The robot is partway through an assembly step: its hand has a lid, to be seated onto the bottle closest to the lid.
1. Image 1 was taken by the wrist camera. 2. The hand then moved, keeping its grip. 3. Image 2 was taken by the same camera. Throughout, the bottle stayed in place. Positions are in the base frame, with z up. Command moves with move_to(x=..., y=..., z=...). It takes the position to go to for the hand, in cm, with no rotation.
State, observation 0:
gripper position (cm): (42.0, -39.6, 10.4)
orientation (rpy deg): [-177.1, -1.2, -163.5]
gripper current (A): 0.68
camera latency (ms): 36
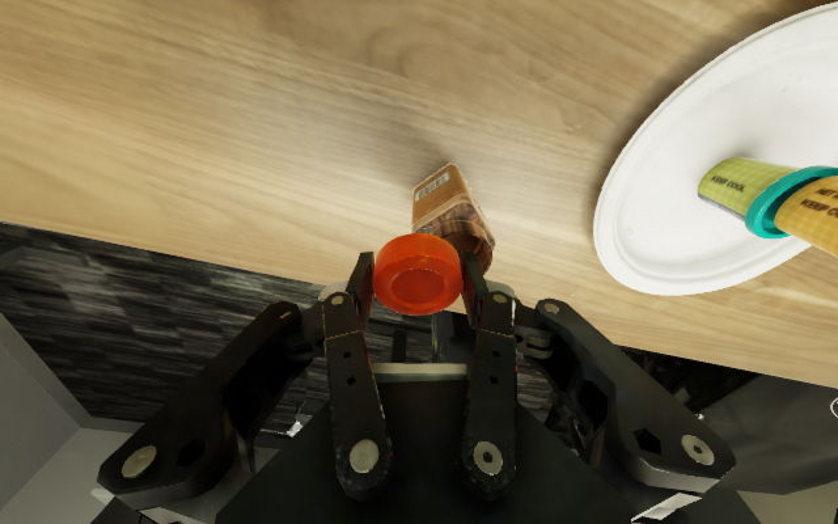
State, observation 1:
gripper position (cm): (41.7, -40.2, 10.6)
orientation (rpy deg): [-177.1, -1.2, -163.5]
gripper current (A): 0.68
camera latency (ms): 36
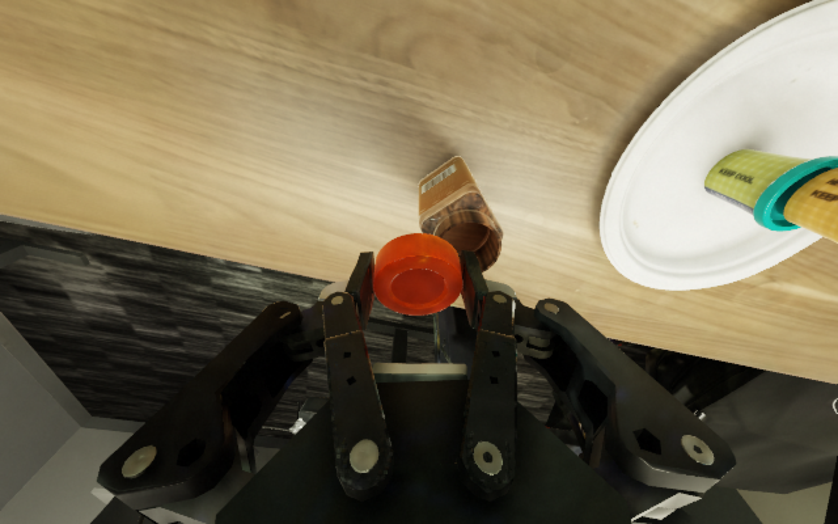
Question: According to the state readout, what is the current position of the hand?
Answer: (41.7, -40.2, 10.6)
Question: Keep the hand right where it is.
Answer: move_to(x=41.7, y=-40.2, z=10.6)
